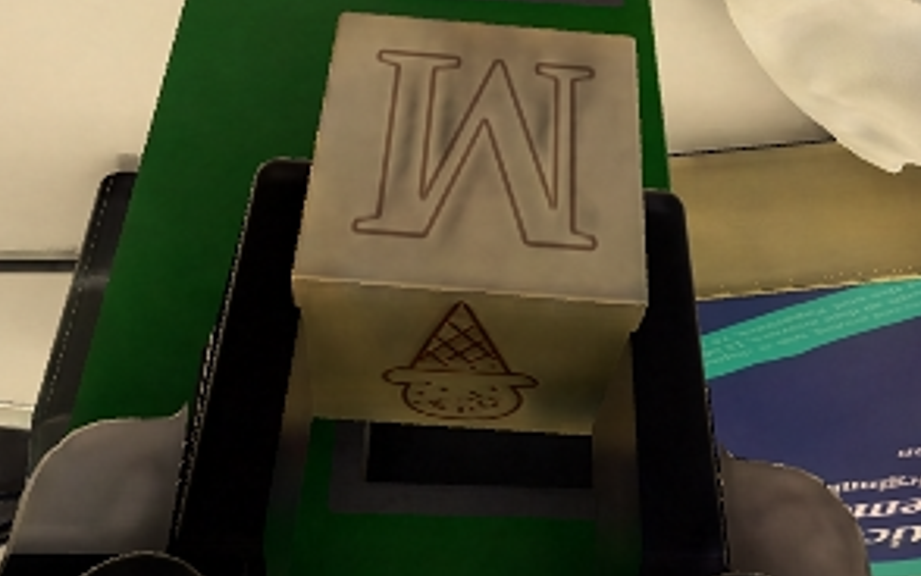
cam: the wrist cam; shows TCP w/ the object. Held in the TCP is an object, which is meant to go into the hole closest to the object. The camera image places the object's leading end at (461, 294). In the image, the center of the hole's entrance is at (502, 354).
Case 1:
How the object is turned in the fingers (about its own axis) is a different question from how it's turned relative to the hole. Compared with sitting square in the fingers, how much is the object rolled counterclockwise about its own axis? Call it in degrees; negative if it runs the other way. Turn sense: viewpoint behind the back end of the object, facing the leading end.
-0.4
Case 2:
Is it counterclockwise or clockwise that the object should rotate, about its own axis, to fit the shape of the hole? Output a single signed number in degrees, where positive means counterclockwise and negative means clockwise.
1.8
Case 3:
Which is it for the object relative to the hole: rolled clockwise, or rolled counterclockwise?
clockwise
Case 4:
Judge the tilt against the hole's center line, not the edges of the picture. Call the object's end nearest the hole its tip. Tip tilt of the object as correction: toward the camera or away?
As correction, the tip should be tilted 1.6° toward the camera.
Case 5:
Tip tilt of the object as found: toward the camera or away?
As found, the tip is tilted 1.6° away from the camera.
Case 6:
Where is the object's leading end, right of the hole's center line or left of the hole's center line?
left
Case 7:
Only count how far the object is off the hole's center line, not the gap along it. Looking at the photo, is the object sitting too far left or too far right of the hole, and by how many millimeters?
Too far left, 6 mm
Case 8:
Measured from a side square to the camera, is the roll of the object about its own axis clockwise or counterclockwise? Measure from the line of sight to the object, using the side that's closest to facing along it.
counterclockwise
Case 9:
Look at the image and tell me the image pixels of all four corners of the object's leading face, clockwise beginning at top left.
(343, 169), (593, 189), (597, 438), (303, 418)
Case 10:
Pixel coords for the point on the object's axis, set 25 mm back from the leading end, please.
(477, 170)
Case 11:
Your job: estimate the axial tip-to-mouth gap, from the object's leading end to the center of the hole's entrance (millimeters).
13 mm
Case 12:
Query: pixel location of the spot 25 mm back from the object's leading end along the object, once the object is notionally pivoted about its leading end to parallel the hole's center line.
(476, 164)
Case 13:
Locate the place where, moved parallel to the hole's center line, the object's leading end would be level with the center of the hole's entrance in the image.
(454, 349)
